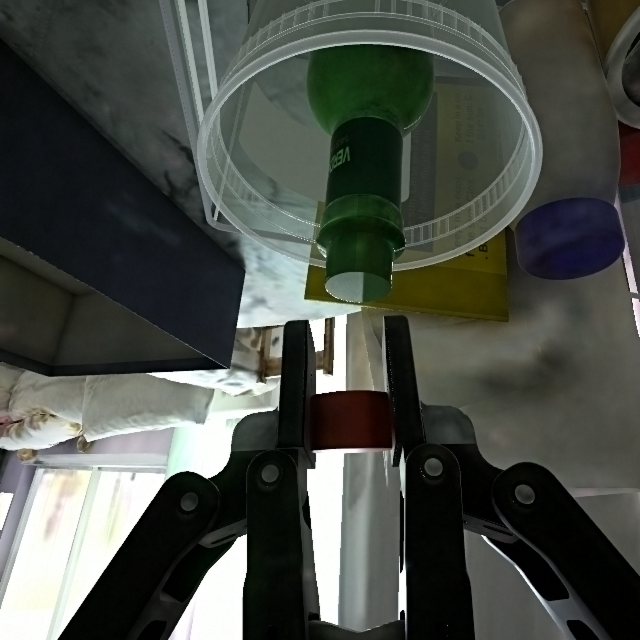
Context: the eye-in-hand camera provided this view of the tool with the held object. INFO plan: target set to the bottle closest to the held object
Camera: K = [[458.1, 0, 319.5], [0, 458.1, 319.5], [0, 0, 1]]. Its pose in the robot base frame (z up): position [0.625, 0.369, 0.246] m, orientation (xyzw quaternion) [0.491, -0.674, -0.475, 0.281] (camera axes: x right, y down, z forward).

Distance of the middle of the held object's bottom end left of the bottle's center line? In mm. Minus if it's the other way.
+0.6
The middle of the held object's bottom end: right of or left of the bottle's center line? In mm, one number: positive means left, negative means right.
+0.6
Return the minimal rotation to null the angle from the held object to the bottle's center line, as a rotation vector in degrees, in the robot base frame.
[-5, 7, 0]
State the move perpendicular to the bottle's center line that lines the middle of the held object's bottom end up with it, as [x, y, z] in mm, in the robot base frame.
[1.6, -1.1, 0.0]
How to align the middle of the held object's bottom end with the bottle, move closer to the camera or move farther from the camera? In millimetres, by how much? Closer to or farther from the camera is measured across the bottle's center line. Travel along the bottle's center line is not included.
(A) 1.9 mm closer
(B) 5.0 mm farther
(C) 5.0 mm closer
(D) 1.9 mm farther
A
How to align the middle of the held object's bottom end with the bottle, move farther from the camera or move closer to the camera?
Closer
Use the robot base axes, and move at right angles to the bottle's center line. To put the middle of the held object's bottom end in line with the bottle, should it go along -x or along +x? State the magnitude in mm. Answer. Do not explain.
+x, 1.6 mm
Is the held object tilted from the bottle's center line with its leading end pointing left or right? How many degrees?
Left, 7 degrees
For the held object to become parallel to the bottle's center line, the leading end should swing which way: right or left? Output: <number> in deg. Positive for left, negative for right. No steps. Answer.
-7
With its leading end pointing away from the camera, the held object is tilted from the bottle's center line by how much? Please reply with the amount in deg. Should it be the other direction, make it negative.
-5
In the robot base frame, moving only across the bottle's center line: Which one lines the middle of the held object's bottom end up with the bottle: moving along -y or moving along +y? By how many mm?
-y, 1.1 mm
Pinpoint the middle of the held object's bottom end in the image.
(349, 397)
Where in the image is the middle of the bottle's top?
(358, 288)
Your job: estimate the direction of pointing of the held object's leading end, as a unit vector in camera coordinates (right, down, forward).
[-0.03, -0.95, 0.32]
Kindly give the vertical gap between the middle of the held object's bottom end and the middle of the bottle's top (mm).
33.2 mm
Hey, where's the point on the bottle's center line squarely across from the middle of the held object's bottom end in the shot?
(351, 395)
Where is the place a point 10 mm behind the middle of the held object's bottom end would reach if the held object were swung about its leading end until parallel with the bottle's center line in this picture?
(346, 433)
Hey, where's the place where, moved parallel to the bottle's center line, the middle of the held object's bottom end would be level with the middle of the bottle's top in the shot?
(355, 290)
